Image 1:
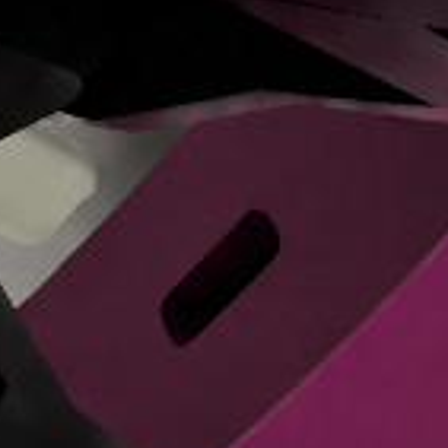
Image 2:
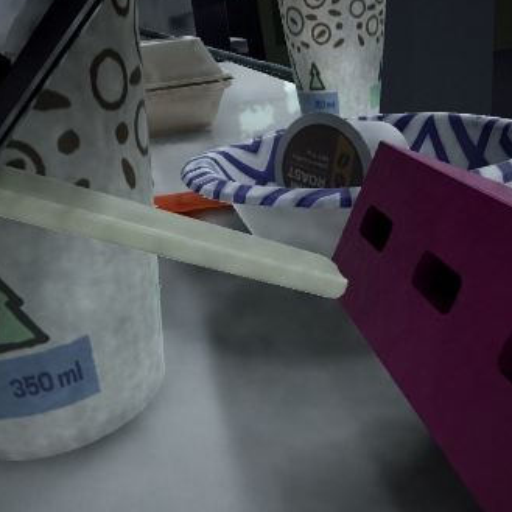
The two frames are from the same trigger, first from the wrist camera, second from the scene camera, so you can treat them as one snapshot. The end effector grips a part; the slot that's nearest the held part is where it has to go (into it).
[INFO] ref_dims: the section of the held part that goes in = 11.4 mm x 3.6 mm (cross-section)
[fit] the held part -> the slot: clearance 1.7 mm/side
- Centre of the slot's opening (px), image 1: (219, 277)
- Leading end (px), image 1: (69, 206)
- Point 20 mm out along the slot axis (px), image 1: (71, 205)
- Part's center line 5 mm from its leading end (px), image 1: (29, 185)
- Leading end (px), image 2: (339, 279)
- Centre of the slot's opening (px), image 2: (435, 281)
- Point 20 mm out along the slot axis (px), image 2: (328, 249)
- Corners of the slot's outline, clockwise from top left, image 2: (424, 246), (465, 279), (446, 319), (408, 282)
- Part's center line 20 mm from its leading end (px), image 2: (219, 247)
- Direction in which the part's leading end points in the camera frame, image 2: [0.93, 0.26, 0.28]
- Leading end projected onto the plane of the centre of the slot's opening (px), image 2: (430, 305)
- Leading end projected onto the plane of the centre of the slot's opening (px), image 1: (193, 266)
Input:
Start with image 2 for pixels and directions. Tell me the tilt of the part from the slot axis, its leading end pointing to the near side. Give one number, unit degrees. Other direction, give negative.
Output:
0
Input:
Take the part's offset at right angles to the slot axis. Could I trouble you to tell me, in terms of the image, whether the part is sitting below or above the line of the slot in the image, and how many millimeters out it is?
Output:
Below, 4.1 mm
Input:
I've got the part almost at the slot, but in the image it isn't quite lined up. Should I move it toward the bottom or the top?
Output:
top
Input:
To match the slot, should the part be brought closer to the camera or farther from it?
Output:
Farther
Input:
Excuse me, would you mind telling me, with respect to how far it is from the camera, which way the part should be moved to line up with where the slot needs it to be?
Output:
Farther from the camera
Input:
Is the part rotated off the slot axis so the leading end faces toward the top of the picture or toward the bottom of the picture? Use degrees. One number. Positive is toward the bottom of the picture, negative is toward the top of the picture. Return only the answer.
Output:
-1
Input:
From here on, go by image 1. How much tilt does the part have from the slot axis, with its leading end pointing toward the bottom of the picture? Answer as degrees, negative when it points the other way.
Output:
0
